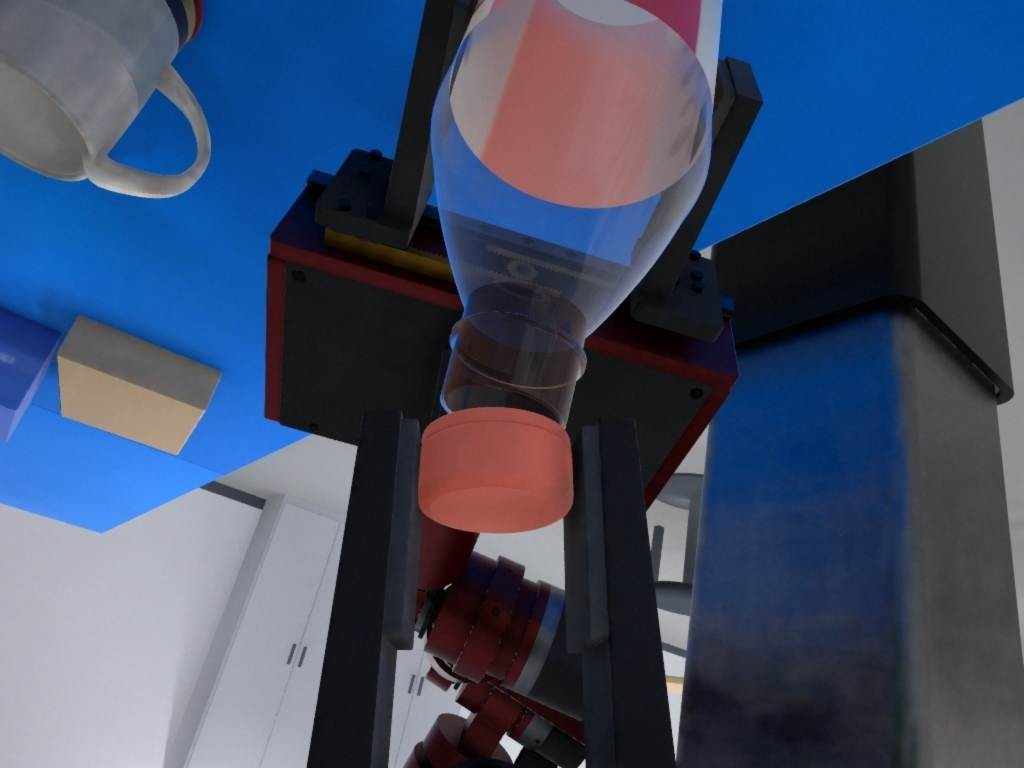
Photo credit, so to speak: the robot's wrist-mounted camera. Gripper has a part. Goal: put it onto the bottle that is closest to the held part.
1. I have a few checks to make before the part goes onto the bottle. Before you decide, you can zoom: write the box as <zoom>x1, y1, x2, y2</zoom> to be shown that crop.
<zoom>390, 330, 610, 550</zoom>
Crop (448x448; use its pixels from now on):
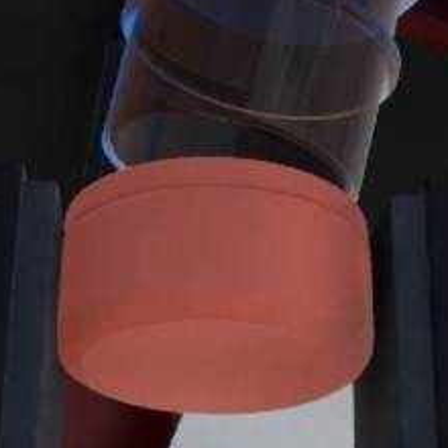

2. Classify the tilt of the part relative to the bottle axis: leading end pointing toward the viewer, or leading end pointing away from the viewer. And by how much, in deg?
Away, 6 degrees

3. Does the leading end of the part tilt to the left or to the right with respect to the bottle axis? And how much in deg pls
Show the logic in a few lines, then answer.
Leading end at [216, 224]
10 mm back along its center line: [214, 320]
If it were straight, that would be at [193, 320]
The difference has a component of 20.1 px to the right
At about 10.55 px/mm, that's 20.1 / 10.55 = 1.9 mm
Its rear end leans asin(1.9 / 10) = 11° that way, so its leading end points to the left
So: Left, 11 degrees

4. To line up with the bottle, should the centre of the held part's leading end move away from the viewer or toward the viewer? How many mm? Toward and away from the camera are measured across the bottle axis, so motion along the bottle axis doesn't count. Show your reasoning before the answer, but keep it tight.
Leading end at [216, 224], bottle at [229, 171]
Gap along the axis ≈ 3.8 mm
Pushed straight on, it lands at [224, 189]
Its miss has a component of 18.8 px away from the viewer
Scale that way ≈ 3.92 px/mm
Offset = 18.8 / 3.92 = 4.8 mm
So: Toward, 4.8 mm
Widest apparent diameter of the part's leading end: 301 px
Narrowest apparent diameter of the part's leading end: 134 px
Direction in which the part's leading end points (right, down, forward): [0.01, -0.86, 0.51]
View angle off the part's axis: 64 degrees
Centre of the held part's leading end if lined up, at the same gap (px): [220, 207]
